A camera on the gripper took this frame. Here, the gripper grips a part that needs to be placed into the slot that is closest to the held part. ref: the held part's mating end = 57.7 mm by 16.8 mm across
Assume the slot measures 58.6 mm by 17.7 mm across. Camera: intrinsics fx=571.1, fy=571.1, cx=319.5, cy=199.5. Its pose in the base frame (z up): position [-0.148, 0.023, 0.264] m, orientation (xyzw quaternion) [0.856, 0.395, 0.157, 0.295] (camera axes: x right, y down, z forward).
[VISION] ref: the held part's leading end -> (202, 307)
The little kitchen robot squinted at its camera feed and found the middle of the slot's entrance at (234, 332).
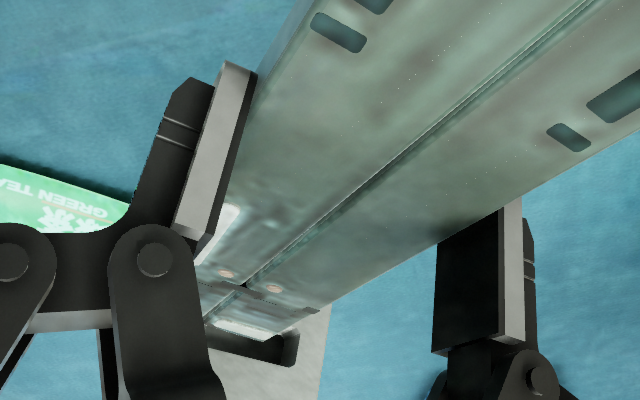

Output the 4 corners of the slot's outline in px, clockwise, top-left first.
(173, 294), (301, 329), (294, 369), (161, 336)
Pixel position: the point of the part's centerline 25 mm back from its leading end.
(220, 290)
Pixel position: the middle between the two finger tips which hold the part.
(361, 157)
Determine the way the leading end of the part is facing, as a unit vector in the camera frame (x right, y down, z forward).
[-0.44, 0.39, 0.81]
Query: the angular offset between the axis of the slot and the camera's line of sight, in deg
18
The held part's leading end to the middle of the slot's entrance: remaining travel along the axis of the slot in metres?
0.0073 m
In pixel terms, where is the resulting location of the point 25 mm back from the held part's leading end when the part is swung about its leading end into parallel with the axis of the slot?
(217, 293)
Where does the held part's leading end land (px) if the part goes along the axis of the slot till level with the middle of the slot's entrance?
(198, 310)
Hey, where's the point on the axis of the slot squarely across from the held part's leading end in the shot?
(239, 329)
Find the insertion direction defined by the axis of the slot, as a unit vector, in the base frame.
[0.38, -0.81, -0.44]
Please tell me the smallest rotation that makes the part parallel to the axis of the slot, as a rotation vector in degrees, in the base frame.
[3, 0, 2]
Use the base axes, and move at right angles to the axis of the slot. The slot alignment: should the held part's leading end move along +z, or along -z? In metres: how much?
0.0045 m +z
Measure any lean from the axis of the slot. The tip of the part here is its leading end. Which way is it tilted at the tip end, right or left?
left
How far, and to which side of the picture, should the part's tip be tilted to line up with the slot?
3° to the right
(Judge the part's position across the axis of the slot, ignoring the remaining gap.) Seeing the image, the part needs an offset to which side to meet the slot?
The right
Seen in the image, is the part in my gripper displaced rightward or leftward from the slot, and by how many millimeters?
Leftward, 16.2 mm
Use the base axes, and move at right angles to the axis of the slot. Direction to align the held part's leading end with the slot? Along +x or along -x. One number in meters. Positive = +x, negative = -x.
0.0166
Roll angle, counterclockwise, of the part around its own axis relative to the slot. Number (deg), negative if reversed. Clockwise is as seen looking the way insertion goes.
-1
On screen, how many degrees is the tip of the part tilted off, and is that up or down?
3°, down
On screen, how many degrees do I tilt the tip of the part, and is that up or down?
3°, up
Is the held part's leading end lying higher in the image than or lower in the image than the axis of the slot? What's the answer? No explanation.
Higher
